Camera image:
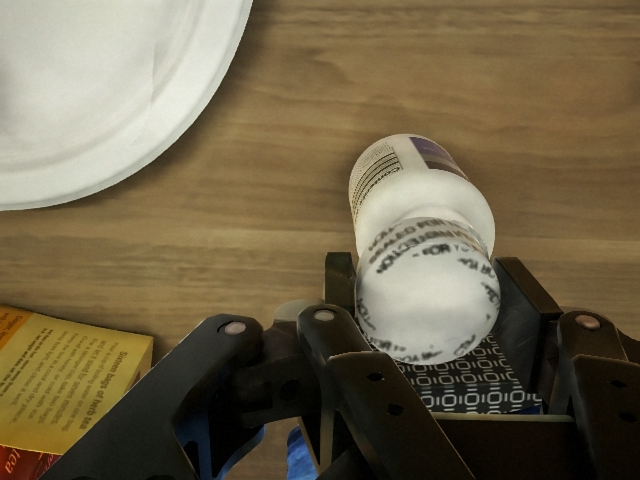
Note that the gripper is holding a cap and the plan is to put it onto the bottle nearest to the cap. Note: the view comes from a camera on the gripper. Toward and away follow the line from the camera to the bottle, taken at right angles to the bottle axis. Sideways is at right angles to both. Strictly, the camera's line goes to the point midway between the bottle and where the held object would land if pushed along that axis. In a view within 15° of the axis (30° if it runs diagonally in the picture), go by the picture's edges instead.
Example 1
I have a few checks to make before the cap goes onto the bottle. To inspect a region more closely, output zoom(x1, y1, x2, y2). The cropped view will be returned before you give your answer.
zoom(290, 180, 510, 400)
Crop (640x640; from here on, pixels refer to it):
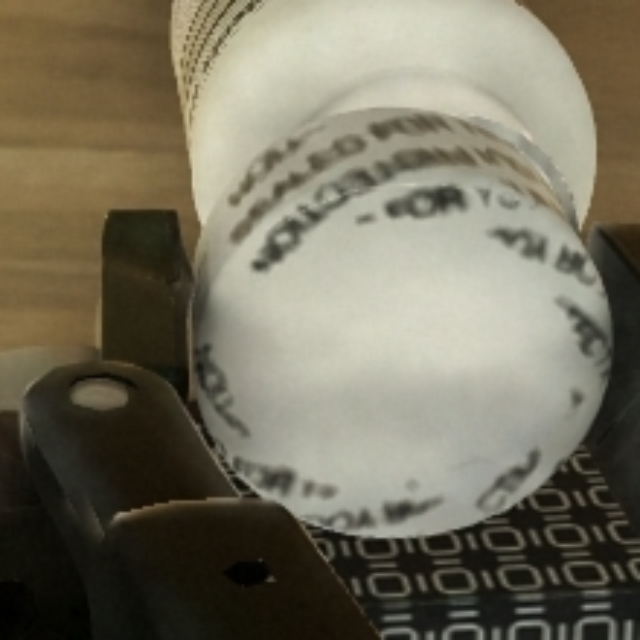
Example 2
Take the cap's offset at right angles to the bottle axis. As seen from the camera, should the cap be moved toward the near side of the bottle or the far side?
far
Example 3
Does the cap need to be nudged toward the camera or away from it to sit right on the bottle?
Away from it
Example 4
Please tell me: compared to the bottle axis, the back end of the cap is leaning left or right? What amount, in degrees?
Left, 1°
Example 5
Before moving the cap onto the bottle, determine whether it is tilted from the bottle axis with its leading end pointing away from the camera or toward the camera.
Toward
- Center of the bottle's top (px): [430, 252]
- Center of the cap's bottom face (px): [380, 276]
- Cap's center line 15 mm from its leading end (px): [405, 356]
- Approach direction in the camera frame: [0.00, -0.38, 0.92]
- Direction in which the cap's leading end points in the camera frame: [0.00, -0.43, 0.90]
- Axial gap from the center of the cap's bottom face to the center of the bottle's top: 6.1 mm
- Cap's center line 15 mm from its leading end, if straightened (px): [406, 349]
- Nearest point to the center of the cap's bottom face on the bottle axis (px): [441, 278]
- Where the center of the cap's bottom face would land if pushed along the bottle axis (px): [370, 250]
